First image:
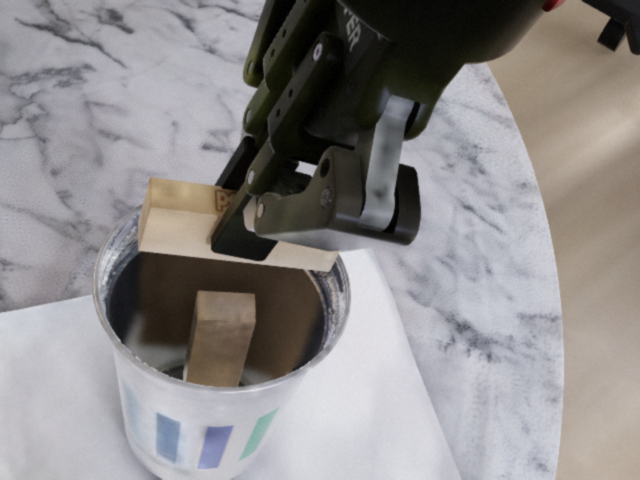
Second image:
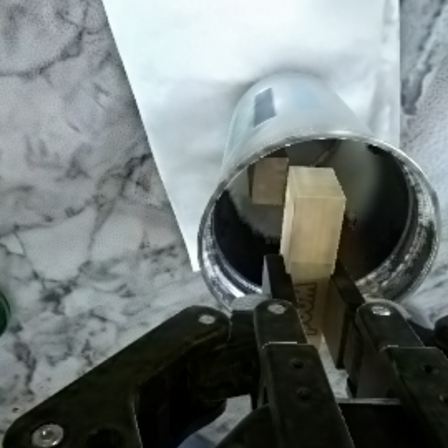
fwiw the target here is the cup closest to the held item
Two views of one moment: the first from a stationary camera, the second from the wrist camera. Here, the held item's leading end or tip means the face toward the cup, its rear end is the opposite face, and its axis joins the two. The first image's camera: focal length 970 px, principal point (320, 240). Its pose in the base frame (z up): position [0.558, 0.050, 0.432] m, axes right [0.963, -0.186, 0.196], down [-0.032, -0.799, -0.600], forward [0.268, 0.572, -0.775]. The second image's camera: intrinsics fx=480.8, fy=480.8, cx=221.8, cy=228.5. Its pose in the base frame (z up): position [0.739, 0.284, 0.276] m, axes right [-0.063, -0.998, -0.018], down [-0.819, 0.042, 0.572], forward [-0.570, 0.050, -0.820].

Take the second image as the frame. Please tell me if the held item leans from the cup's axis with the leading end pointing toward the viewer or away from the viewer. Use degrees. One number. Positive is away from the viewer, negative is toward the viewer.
+6.9
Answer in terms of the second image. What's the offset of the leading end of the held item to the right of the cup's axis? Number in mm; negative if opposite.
-7.9
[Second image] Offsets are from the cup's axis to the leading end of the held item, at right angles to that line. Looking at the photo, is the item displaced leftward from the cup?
Yes
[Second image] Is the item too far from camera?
No
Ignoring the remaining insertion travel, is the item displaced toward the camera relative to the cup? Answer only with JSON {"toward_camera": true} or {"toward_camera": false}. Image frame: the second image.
{"toward_camera": true}
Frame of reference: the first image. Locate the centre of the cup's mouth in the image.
(225, 282)
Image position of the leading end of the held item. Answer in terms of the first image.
(235, 247)
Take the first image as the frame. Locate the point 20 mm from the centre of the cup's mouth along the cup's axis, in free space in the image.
(231, 251)
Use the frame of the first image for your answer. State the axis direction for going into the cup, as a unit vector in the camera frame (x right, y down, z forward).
[-0.20, 0.60, 0.78]
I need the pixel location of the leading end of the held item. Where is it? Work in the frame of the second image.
(298, 260)
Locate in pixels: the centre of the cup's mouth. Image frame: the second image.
(317, 250)
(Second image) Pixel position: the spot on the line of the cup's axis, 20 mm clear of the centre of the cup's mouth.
(325, 283)
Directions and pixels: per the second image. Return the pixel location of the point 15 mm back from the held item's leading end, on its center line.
(302, 283)
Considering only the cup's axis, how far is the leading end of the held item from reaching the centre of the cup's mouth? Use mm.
10.9 mm
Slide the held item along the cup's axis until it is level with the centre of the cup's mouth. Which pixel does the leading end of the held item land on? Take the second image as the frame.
(295, 243)
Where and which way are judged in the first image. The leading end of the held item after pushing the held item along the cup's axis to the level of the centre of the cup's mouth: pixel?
(231, 263)
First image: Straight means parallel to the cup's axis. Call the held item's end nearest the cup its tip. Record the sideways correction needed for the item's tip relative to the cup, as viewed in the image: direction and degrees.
Right, 6.2°
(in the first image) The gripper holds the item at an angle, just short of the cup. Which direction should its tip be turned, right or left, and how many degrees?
Right, 6.2 degrees
